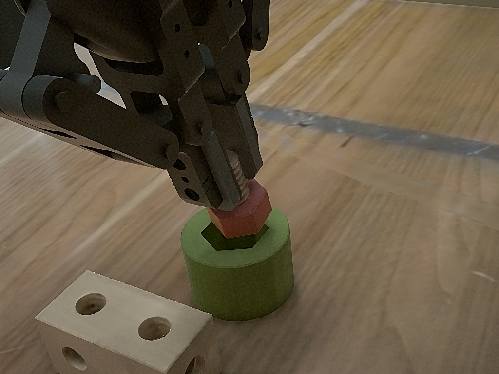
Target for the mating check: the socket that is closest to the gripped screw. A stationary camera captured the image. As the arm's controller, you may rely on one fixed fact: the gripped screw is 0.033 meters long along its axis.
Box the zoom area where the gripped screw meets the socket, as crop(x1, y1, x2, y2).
crop(170, 150, 350, 330)
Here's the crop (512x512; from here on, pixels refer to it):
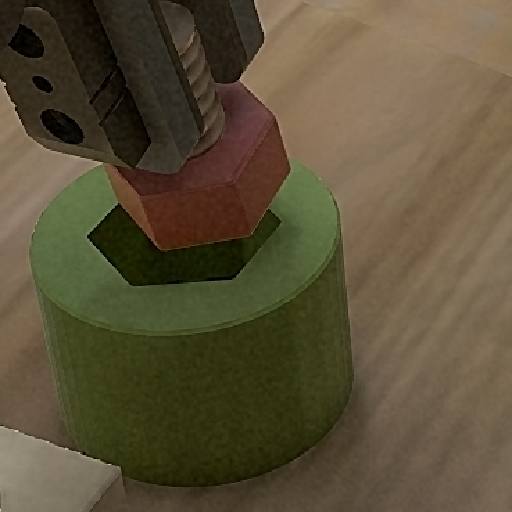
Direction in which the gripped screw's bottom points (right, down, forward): [0.22, 0.69, 0.69]
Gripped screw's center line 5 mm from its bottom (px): (196,164)
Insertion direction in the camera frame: [0.10, 0.82, 0.56]
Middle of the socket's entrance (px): (183,229)

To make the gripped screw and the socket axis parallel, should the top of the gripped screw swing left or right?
Right
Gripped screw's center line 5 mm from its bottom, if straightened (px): (201,159)

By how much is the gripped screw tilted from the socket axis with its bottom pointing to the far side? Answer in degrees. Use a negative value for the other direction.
10

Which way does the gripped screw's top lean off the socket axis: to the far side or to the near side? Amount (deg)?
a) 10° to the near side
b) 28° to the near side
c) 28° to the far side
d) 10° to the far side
a
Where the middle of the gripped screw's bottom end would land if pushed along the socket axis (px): (209,221)

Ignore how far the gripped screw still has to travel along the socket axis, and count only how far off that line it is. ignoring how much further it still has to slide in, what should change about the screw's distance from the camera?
make it closer
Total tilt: 13°
